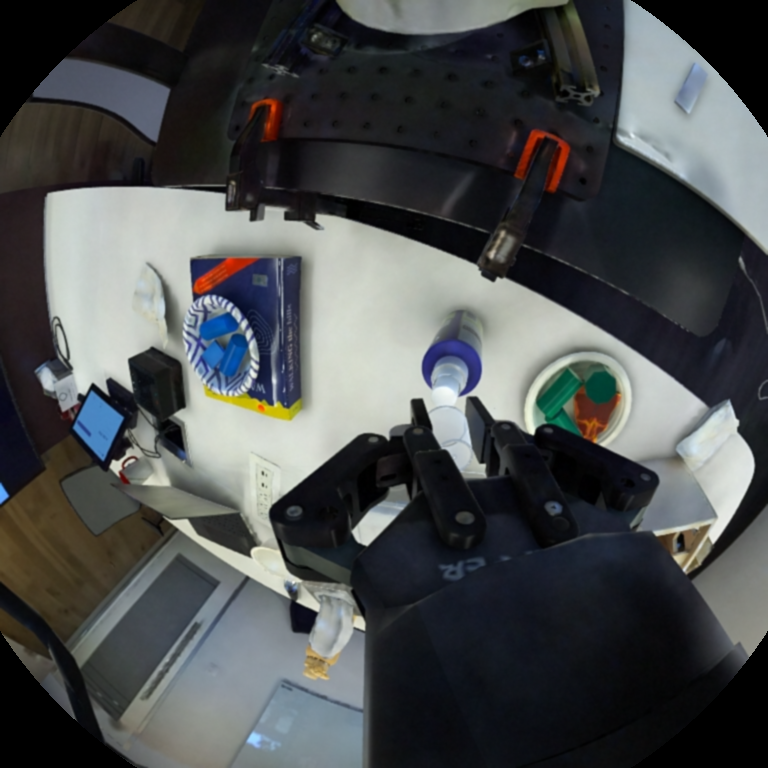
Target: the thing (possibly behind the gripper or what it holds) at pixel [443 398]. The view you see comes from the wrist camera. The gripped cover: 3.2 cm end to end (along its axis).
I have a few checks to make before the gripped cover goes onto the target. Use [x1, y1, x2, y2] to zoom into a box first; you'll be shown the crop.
[370, 350, 500, 480]
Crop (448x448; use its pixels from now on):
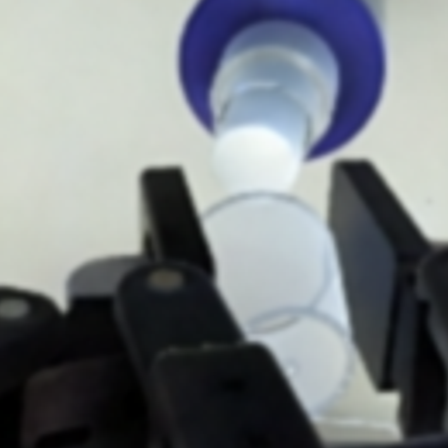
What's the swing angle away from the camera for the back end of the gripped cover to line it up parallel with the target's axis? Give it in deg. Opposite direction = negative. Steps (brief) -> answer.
Leading end at [256, 264]
30 mm back along its center line: [287, 363]
If it were straight, that would be at [226, 377]
The difference has a component of 23.8 px nearer to the camera
At about 5.77 px/mm, that's 23.8 / 5.77 = 4.1 mm
Its back end leans asin(4.1 / 30) = 8° that way, so its leading end points further from the camera
So: 8
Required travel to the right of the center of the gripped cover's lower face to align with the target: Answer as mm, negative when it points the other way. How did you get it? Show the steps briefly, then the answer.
Leading end at [256, 264], target at [253, 166]
Gap along the axis ≈ 39.8 mm
Pushed straight on, it lands at [282, 155]
Its miss has a component of 25.3 px to the right
Scale that way ≈ 5.15 px/mm
Offset = 25.3 / 5.15 = 4.9 mm
So: -4.9
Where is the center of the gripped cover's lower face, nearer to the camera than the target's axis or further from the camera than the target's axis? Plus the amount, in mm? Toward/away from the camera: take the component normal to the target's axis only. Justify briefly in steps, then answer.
Leading end at [256, 264], target at [253, 166]
Gap along the axis ≈ 39.8 mm
Pushed straight on, it lands at [282, 155]
Its miss has a component of 17.8 px nearer to the camera
Scale that way ≈ 4.62 px/mm
Offset = 17.8 / 4.62 = 3.9 mm
So: nearer, 3.9 mm
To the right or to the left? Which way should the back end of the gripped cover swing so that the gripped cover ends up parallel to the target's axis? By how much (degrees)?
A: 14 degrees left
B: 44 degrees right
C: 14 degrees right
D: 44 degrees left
A
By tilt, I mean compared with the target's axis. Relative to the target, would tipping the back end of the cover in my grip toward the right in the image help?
No
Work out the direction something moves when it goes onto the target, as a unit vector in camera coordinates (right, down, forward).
[0.29, -0.41, 0.87]
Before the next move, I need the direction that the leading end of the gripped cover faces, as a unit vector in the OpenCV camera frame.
[0.03, -0.33, 0.94]
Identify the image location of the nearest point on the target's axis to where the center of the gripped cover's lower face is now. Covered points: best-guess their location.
[221, 275]
